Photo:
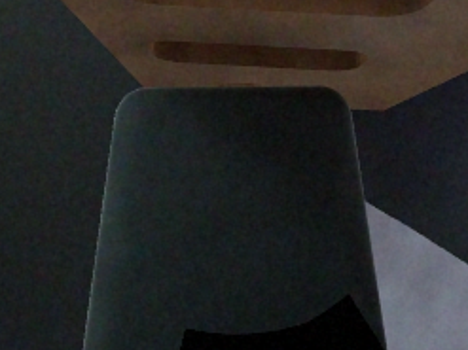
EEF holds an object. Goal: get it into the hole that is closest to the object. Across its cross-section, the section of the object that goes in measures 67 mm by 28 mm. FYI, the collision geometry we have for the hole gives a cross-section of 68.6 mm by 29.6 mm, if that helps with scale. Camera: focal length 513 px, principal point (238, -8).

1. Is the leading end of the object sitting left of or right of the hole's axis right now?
Left
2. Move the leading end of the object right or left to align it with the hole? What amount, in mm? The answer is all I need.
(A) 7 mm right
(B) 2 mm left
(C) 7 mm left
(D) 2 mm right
A
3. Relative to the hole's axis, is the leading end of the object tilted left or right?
Left
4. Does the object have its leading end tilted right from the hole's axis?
No
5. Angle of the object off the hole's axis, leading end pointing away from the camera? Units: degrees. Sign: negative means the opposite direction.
+16
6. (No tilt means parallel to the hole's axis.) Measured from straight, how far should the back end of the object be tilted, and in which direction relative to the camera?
16°, away from the camera
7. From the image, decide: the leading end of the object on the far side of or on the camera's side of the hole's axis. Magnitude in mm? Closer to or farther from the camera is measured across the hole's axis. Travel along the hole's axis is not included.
Unclear from this view: probably between 10 mm to the camera's side and 2 mm to the far side. I'd look again from closer, or from another side.
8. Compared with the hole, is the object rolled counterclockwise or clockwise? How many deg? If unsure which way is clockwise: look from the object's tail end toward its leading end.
Counterclockwise, 1°
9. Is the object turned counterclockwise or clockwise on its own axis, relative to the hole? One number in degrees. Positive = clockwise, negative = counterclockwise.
-1
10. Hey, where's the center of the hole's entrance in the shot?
(256, 57)
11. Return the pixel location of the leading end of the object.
(233, 96)
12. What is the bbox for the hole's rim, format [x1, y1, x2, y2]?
[142, 39, 375, 72]
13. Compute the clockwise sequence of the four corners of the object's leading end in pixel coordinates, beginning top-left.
(130, 82), (335, 80), (325, 108), (141, 110)
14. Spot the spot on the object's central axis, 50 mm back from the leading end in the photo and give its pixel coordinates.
(234, 285)
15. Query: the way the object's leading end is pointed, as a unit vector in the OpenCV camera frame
[-0.01, -0.80, 0.59]
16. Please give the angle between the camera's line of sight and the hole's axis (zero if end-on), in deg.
77°
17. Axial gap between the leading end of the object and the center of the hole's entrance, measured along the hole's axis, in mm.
14 mm
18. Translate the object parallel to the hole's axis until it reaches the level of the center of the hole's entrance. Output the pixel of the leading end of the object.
(236, 52)
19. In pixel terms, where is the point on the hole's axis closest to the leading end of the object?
(254, 100)
